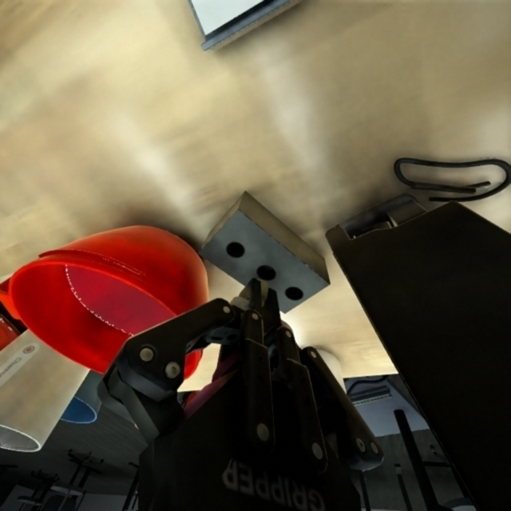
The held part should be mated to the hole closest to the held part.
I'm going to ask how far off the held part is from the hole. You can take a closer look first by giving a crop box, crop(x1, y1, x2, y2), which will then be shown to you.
crop(200, 240, 300, 340)
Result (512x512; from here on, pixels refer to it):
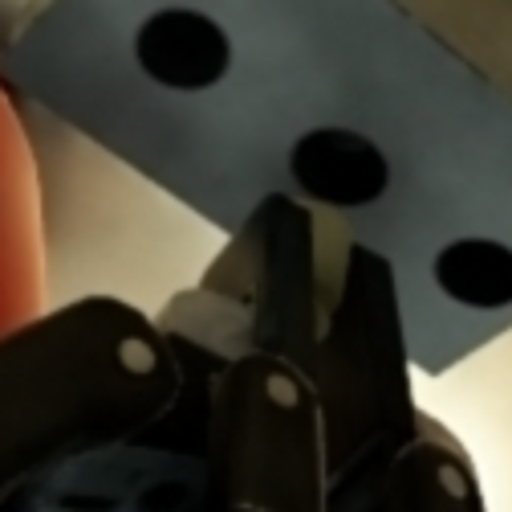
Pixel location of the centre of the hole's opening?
(339, 168)
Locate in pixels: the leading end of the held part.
(312, 224)
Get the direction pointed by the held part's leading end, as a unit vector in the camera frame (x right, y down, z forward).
[0.19, -0.67, 0.72]
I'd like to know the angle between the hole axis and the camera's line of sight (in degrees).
39
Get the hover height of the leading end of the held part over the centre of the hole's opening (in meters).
0.0062
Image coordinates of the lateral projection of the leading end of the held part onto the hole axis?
(336, 194)
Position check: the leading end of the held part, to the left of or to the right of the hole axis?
Left
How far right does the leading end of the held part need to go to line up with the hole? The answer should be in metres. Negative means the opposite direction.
0.0031
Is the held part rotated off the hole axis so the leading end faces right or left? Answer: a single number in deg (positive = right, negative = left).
4
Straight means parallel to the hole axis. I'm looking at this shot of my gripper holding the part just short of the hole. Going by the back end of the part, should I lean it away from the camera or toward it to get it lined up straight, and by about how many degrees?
Toward the camera, 8°
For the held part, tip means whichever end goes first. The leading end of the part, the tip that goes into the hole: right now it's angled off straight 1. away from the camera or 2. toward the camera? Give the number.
2
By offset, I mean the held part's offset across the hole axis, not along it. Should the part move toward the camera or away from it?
toward
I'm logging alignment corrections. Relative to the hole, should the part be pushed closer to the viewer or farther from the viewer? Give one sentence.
It should be pushed closer to the viewer.
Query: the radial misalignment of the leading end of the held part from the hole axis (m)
0.0072
